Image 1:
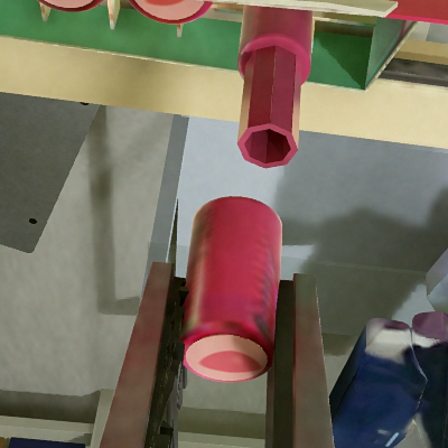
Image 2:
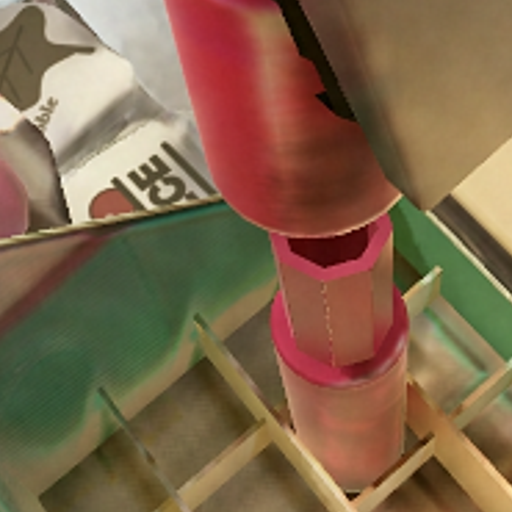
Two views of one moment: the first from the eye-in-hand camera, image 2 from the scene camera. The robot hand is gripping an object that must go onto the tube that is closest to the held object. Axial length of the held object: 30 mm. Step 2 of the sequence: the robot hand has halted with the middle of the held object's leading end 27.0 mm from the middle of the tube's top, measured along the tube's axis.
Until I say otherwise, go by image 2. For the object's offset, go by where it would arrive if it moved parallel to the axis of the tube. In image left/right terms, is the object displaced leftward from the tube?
Yes
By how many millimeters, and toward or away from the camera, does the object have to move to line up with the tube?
6.1 mm away from the camera.
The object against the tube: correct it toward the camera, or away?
away
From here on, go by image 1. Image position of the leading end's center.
(237, 225)
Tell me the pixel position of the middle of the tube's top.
(267, 146)
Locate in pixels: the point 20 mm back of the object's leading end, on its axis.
(230, 310)
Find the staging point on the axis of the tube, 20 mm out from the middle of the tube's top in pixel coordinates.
(262, 215)
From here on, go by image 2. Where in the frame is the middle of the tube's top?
(328, 223)
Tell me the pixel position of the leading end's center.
(311, 145)
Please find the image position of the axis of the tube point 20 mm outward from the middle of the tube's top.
(317, 124)
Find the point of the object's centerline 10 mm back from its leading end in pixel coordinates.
(303, 75)
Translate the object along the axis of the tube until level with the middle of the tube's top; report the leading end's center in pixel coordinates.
(327, 278)
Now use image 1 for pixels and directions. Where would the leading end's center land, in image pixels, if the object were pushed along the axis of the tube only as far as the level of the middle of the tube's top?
(247, 130)
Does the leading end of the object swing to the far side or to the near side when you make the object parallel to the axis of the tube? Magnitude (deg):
Far side, 1 degree
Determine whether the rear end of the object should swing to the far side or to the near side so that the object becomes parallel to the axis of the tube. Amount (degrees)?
Near side, 1 degree
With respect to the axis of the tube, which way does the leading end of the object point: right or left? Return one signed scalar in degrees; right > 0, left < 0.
-1
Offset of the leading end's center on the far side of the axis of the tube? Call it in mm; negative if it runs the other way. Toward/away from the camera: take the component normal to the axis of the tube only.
-4.0
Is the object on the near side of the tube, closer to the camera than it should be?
Yes
